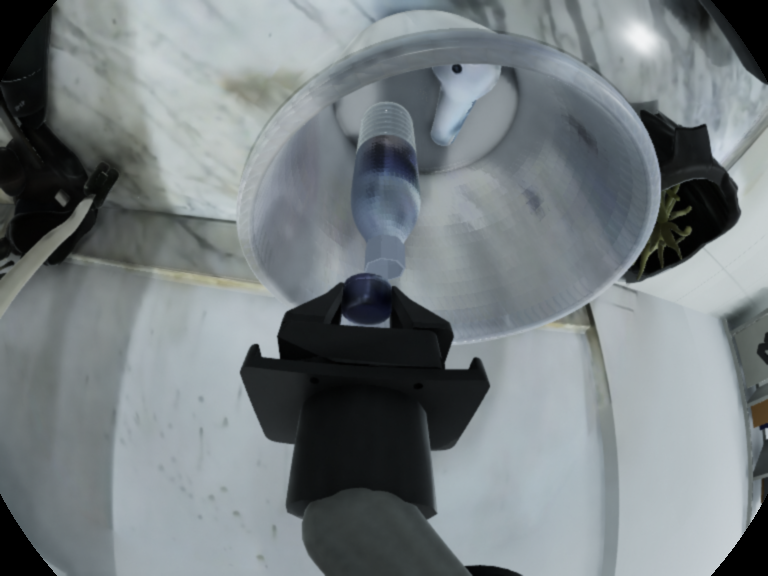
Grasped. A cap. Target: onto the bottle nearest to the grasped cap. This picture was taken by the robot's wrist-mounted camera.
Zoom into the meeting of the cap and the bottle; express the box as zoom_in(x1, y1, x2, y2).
zoom_in(310, 220, 440, 350)
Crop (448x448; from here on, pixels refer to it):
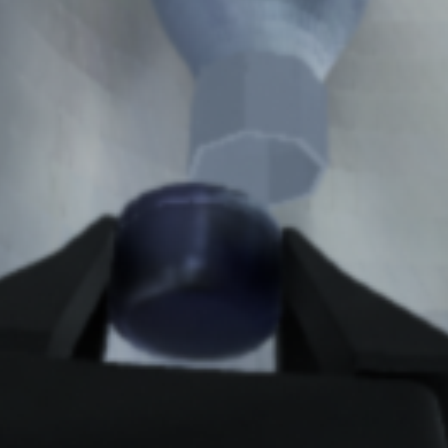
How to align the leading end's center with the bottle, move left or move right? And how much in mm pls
11.8 mm right
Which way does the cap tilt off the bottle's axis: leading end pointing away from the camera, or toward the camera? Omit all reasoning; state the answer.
away
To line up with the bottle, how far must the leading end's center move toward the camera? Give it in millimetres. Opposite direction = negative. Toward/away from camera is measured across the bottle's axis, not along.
+7.1
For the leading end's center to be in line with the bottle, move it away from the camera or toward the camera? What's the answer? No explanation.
toward
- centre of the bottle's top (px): [257, 171]
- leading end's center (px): [198, 227]
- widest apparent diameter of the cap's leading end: 161 px
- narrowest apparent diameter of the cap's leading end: 95 px
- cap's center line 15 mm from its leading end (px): [195, 288]
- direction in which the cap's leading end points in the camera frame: [0.02, -0.81, 0.58]
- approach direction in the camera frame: [0.01, -0.87, 0.50]
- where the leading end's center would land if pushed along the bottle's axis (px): [200, 188]
